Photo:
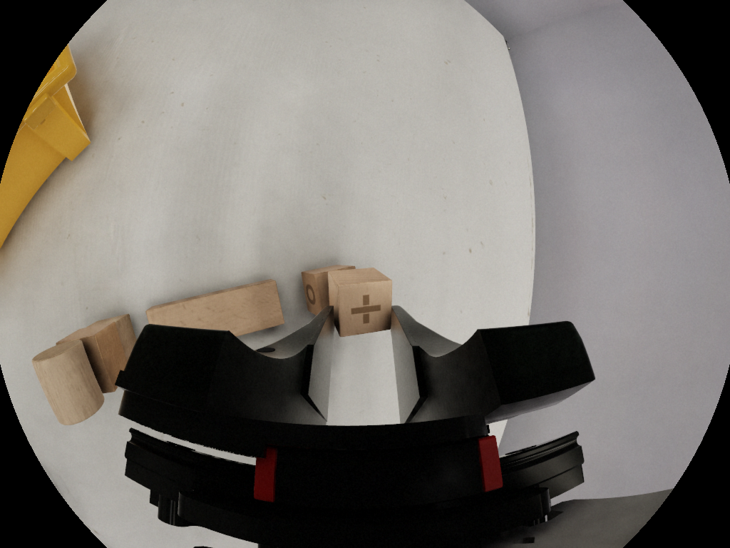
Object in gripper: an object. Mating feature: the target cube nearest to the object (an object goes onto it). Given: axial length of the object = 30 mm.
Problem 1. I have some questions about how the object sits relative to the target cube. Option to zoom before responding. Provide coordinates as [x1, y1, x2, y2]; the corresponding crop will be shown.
[280, 240, 410, 370]
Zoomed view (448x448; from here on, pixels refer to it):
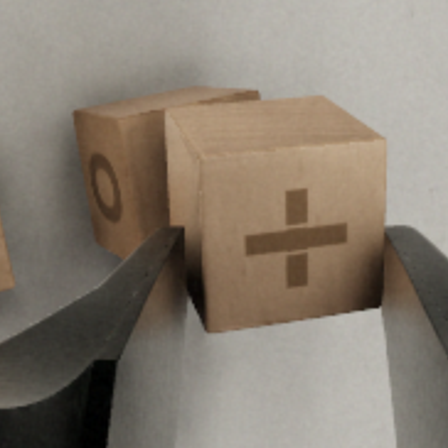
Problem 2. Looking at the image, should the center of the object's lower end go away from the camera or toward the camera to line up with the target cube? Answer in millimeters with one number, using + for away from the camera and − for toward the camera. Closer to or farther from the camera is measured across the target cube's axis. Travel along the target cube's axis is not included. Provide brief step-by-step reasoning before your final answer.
Leading end at [247, 178], target cube at [204, 180]
Gap along the axis ≈ 9.1 mm
Pushed straight on, it lands at [225, 172]
Its miss has a component of 18.9 px away from the camera
Scale that way ≈ 4.65 px/mm
Offset = 18.9 / 4.65 = 4.1 mm
So: -4.1
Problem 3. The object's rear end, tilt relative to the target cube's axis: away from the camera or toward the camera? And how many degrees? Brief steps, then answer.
Leading end at [247, 178]
30 mm back along its center line: [297, 239]
If it were straight, that would be at [338, 200]
The difference has a component of 25.9 px toward the camera
At about 5.37 px/mm, that's 25.9 / 5.37 = 4.8 mm
Its rear end leans asin(4.8 / 30) = 9° that way, so its leading end points away from the camera
So: Toward, 9°
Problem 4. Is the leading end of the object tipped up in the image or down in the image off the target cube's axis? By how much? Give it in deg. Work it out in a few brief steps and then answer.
Leading end at [247, 178]
30 mm back along its center line: [297, 239]
If it were straight, that would be at [338, 200]
The difference has a component of 47.7 px down in the image
At about 6.44 px/mm, that's 47.7 / 6.44 = 7.4 mm
Its rear end leans asin(7.4 / 30) = 14° that way, so its leading end points up in the image
So: Up, 14°
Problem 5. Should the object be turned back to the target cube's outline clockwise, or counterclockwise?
counterclockwise
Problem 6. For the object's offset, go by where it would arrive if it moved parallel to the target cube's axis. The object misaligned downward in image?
No
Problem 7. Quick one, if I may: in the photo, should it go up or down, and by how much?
Down, 2.4 mm
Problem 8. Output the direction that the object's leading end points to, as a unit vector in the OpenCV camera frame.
[-0.30, -0.25, 0.92]
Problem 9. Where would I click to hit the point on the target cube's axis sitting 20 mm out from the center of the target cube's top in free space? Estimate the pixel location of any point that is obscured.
[254, 193]
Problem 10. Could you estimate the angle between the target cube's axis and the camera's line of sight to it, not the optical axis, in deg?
26°
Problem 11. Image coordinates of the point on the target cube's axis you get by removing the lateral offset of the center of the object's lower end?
[225, 185]
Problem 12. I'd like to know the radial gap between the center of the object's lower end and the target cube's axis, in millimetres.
4.7 mm
